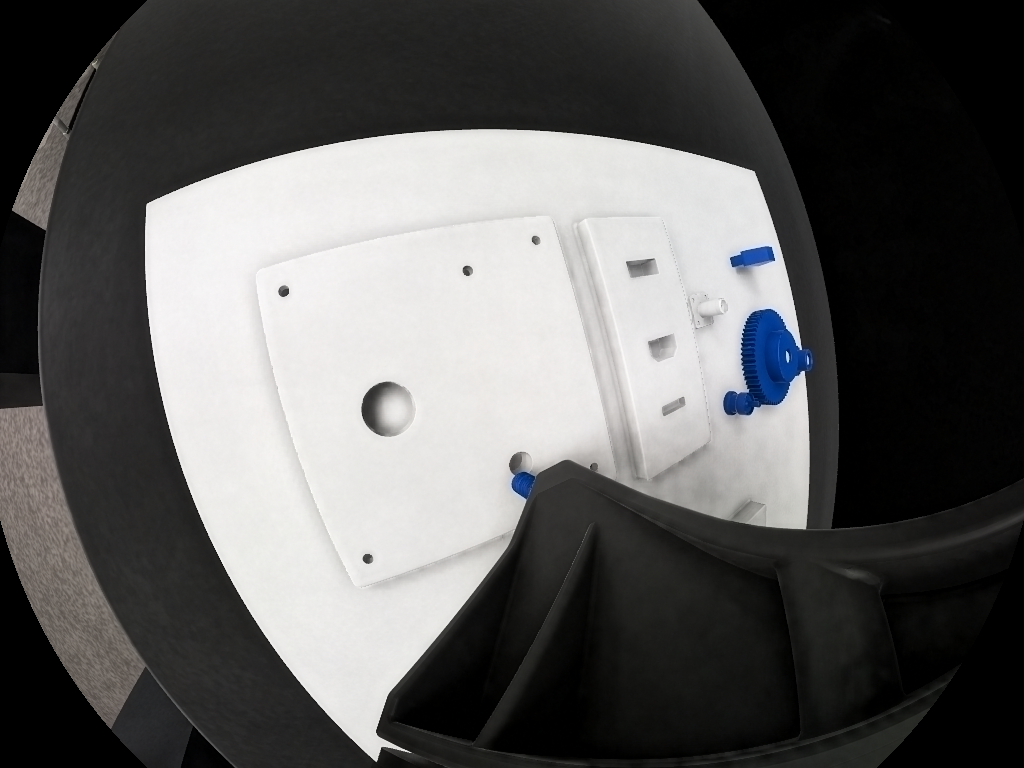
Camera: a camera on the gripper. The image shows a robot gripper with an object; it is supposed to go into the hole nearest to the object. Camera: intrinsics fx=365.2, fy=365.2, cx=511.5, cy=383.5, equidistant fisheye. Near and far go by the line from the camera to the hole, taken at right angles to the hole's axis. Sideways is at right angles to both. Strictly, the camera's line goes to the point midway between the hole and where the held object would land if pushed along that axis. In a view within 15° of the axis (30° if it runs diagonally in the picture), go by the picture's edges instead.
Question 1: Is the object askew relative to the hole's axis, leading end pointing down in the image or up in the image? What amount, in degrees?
up, 1°
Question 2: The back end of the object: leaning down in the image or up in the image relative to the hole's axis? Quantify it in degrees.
down, 1°
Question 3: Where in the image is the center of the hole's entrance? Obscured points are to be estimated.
(521, 464)
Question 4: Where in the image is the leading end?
(521, 482)
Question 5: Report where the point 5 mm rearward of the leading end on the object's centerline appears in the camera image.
(528, 486)
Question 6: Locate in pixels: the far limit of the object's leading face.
(530, 486)
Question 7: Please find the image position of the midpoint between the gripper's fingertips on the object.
(568, 479)
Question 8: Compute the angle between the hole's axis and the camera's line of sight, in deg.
27°
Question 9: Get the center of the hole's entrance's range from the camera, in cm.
13.0 cm
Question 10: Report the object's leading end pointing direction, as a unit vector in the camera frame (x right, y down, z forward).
[-0.39, -0.01, 0.92]
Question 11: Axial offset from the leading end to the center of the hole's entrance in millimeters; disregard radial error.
2.5 mm
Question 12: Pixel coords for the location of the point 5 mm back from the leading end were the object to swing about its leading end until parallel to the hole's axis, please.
(527, 485)
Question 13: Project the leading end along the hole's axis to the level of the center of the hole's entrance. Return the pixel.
(518, 480)
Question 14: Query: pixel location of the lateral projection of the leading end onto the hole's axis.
(524, 465)
